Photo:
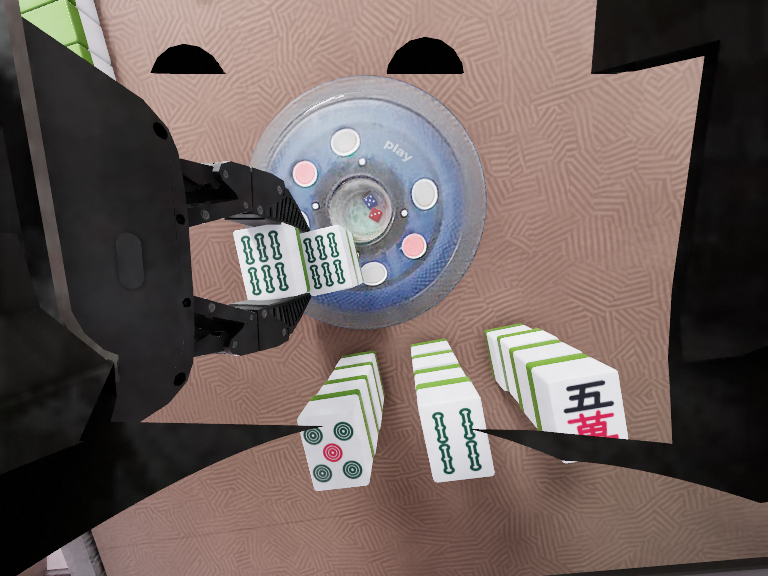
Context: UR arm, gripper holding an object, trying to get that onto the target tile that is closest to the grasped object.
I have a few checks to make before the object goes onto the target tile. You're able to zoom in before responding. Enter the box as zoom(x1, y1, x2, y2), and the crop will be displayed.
zoom(180, 120, 410, 350)
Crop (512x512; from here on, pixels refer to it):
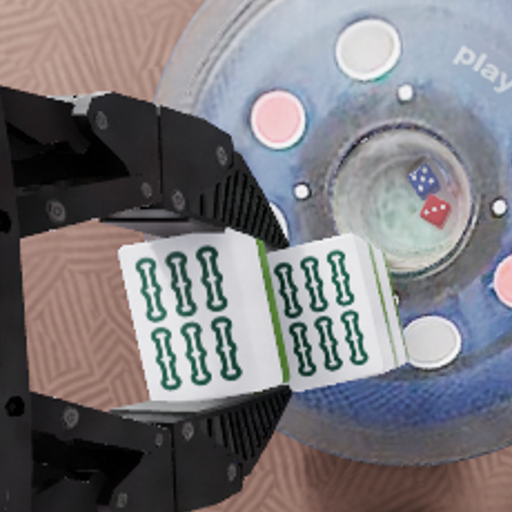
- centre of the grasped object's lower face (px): (229, 319)
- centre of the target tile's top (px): (321, 314)
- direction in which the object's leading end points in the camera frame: [0.06, -0.10, 0.99]
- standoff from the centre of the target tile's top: 3 mm
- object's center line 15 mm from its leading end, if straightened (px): (205, 319)
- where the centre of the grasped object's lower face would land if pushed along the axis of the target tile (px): (234, 319)

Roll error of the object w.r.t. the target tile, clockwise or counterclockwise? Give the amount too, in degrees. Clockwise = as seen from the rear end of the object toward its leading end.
3 degrees clockwise

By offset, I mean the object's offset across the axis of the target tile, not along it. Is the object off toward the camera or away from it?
away

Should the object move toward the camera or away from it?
toward

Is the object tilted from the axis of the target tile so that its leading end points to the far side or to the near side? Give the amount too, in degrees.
1 degree to the far side

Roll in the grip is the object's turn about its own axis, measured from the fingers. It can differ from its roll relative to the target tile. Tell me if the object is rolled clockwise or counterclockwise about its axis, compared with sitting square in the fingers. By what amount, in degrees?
10 degrees counterclockwise

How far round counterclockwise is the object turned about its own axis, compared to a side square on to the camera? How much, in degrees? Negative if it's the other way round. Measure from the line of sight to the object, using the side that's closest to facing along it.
10
